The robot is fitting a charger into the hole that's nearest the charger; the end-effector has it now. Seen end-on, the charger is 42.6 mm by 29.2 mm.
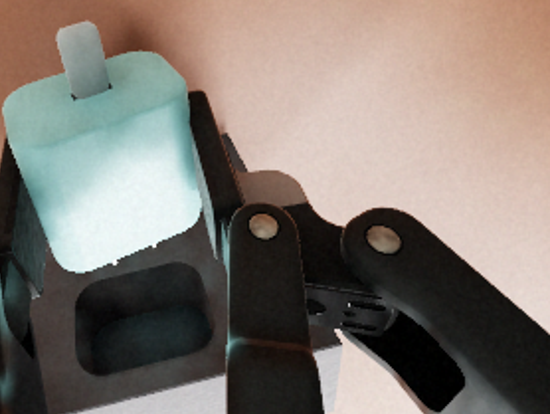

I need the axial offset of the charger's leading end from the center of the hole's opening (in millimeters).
32
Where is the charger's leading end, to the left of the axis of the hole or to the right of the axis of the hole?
Right
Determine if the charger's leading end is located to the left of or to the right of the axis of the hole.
Right
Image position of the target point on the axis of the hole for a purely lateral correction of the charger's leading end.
[124, 252]
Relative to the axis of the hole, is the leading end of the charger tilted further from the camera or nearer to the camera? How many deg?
0°
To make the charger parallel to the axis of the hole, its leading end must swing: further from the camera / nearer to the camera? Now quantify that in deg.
0°
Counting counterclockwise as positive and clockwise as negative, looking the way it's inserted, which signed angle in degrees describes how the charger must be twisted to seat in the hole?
-12°
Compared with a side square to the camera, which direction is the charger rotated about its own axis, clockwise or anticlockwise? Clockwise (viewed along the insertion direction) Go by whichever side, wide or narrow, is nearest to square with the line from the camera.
Anticlockwise
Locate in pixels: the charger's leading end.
[132, 248]
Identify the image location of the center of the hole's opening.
[141, 313]
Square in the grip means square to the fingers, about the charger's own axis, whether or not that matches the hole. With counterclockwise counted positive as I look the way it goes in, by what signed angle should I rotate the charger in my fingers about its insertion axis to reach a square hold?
-16°
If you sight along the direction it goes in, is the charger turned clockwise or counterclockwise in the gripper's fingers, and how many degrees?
Counterclockwise, 16 degrees
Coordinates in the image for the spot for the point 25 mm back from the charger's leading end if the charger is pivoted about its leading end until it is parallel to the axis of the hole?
[116, 190]
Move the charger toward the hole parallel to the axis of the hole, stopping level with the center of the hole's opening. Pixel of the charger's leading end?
[148, 309]
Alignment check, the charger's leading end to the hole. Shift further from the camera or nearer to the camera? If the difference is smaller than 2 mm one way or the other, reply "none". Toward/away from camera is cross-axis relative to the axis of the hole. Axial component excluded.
none
